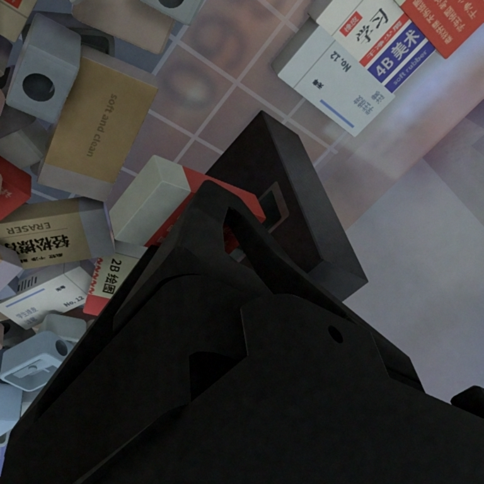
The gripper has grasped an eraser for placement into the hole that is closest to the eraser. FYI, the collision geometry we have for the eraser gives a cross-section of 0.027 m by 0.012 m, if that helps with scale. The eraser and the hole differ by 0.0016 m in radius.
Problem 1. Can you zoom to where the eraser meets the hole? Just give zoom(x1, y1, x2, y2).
zoom(60, 150, 300, 390)
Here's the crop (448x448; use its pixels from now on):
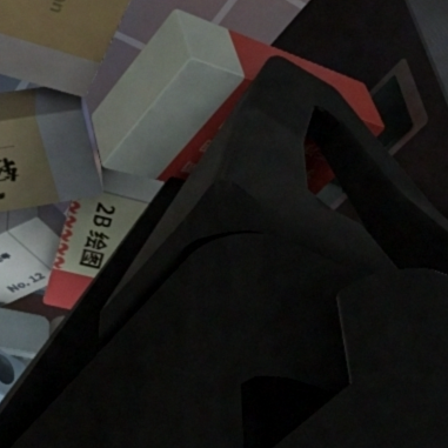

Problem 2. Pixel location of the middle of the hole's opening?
[352, 149]

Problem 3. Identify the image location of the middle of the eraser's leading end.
[331, 149]

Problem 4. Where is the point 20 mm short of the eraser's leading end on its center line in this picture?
[251, 124]

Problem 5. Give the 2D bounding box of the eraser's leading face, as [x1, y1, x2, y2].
[280, 82, 387, 214]

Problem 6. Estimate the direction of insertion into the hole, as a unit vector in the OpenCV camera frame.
[0.75, 0.34, 0.57]

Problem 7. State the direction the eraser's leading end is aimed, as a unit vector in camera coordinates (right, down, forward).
[0.71, 0.21, 0.68]

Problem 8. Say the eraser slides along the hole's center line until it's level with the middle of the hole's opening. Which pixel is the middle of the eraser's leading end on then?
[344, 156]

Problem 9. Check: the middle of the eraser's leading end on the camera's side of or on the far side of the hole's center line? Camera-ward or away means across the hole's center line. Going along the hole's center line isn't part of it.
far side

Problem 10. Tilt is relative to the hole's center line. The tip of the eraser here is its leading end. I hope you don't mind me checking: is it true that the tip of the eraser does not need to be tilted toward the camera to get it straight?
No

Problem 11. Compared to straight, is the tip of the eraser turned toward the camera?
No

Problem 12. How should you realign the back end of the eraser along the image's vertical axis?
Tilt it up

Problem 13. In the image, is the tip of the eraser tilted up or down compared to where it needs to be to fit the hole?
up

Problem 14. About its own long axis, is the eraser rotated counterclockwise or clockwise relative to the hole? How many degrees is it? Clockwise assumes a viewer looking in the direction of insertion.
0°

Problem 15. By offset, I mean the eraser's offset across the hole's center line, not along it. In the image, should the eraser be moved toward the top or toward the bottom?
Top
